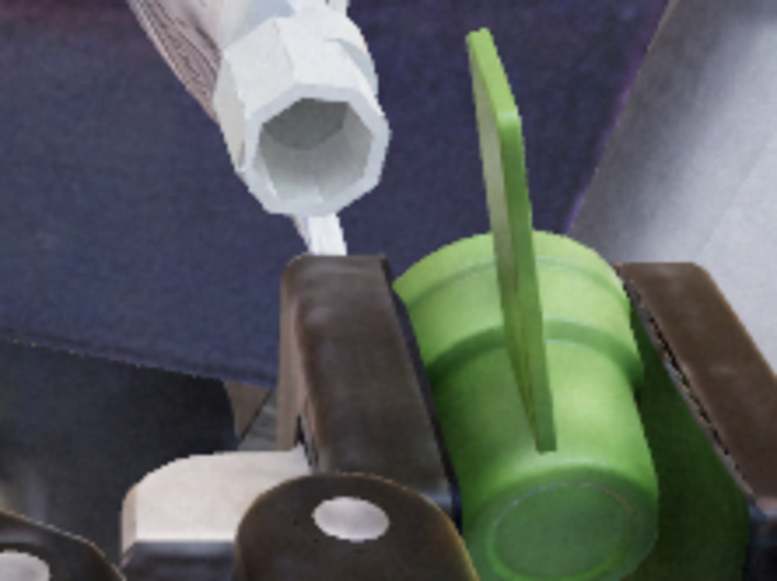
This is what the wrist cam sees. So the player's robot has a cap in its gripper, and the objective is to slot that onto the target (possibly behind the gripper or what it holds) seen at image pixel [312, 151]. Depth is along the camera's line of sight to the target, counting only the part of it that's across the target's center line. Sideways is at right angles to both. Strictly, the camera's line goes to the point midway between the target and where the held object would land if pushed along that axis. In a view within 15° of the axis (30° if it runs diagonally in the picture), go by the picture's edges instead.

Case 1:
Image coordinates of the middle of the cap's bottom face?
(494, 328)
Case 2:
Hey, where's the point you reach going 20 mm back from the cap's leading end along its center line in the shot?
(564, 539)
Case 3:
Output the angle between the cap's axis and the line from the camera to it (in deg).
44°
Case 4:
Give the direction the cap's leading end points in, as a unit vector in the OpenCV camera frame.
[-0.07, -0.63, 0.77]
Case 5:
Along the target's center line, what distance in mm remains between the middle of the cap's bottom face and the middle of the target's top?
28.1 mm
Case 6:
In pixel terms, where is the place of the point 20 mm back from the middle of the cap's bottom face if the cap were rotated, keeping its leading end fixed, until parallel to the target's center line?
(573, 499)
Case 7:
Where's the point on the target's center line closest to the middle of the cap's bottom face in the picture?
(385, 341)
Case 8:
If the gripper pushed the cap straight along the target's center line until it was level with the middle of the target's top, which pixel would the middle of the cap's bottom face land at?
(408, 140)
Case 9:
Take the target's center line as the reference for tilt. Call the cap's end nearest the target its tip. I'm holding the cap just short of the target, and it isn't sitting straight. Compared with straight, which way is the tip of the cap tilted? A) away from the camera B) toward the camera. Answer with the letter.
B
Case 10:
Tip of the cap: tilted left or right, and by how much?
Right by 4°
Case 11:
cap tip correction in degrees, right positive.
-4
